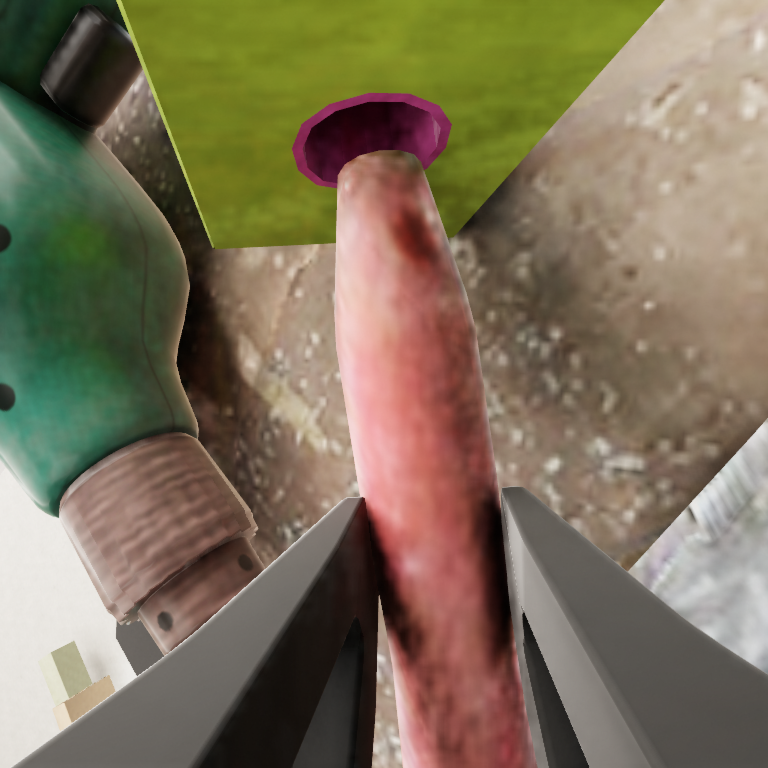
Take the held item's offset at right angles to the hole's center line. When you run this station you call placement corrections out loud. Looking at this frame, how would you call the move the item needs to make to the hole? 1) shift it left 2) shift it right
1
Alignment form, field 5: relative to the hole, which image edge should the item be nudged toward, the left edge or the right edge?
Left edge
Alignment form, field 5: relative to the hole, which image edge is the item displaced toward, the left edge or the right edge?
Right edge
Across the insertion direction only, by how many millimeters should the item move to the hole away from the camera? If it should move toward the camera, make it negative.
+2.4 mm
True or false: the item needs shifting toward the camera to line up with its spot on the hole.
False
